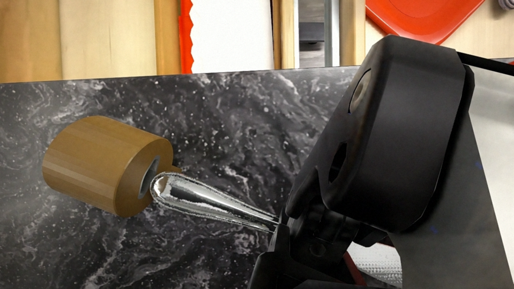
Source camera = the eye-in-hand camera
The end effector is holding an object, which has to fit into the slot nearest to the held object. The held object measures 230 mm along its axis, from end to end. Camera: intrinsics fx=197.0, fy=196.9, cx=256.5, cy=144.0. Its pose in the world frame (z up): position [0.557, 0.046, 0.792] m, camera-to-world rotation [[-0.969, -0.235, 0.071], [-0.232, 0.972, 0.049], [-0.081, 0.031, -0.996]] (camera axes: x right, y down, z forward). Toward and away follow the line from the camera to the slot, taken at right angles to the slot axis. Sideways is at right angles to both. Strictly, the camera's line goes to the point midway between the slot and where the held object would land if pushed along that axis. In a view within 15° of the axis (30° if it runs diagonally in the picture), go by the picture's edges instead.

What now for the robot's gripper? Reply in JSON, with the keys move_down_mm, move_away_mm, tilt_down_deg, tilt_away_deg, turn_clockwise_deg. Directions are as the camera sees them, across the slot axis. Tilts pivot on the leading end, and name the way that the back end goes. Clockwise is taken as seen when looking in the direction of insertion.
{"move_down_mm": -2.4, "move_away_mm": -1.9, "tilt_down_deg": 2, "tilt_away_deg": -3, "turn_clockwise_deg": 0}

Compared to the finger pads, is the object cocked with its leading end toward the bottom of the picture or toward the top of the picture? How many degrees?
0°

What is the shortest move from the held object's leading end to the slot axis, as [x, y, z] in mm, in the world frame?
[-0.3, -2.9, 0.8]

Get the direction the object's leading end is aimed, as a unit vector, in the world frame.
[0.99, -0.09, 0.07]

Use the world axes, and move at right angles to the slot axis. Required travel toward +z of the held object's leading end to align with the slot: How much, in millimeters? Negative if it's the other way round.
1

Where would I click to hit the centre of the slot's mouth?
(149, 176)

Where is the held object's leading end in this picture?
(151, 182)

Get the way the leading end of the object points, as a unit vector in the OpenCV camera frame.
[-0.95, -0.32, 0.00]

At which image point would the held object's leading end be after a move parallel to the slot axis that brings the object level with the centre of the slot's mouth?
(148, 181)
